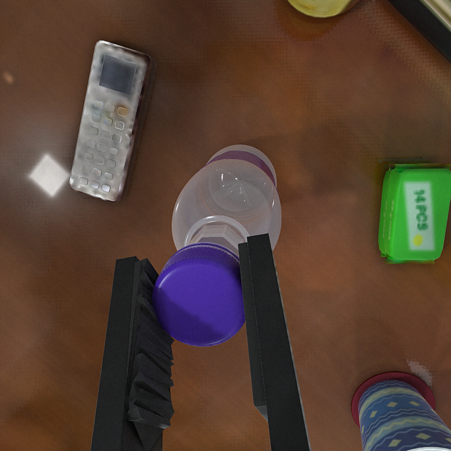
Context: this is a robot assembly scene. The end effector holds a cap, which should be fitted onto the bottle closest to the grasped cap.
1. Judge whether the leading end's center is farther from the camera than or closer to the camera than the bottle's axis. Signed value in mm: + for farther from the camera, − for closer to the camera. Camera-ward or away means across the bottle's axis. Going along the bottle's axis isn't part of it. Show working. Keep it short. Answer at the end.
Leading end at (206, 283), bottle at (213, 261)
Gap along the axis ≈ 27.5 mm
Pushed straight on, it lands at (215, 255)
Its miss has a component of 5.4 px closer to the camera
Scale that way ≈ 2.31 px/mm
Offset = 5.4 / 2.31 = 2.3 mm
=> -2.3
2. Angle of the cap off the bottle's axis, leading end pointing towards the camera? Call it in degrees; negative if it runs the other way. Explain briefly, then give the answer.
If it were straight, the cap would be seen about 25° from end-on
It's seen about 25° from end-on
Its back end leans 25 - 25 = 0°
=> 0
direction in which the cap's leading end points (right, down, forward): [0.07, -0.28, 0.96]
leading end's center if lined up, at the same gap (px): (204, 289)
